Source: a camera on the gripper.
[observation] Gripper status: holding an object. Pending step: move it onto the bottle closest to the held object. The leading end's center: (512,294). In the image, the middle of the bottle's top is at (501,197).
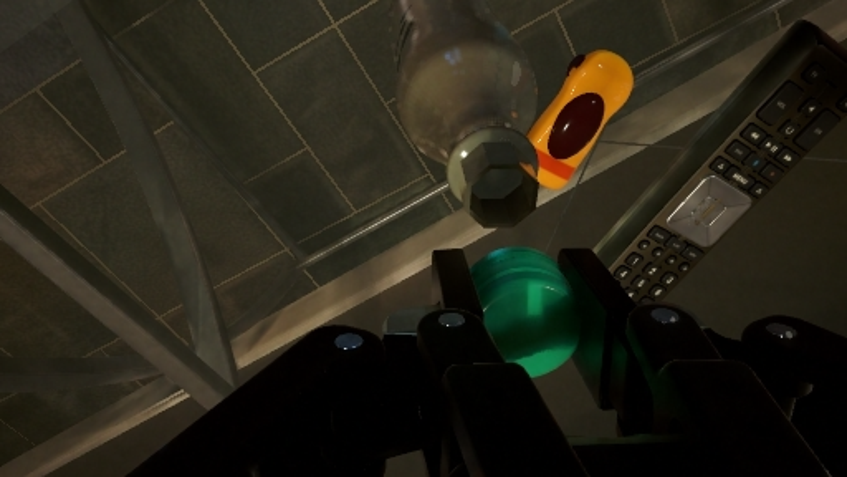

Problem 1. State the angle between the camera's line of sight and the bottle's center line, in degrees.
32
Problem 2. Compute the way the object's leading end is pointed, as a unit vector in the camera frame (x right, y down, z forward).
[-0.05, -0.44, 0.90]
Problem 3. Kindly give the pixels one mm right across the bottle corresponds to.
3.8
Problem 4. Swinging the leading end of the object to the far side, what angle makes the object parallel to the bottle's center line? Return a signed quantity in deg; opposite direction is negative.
-8
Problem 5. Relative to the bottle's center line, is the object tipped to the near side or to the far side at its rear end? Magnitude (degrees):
8° to the near side
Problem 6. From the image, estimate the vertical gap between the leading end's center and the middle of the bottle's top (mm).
29.6
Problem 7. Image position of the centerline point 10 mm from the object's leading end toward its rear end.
(520,316)
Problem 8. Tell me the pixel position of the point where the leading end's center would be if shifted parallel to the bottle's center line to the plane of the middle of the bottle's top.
(492,226)
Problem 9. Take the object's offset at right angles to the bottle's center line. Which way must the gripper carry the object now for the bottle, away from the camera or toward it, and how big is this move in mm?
Toward the camera, 8.2 mm.
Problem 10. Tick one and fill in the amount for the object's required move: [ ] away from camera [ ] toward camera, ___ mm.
Toward camera, 8.2 mm
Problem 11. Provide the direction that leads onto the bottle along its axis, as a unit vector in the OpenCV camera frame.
[-0.08, -0.55, 0.83]
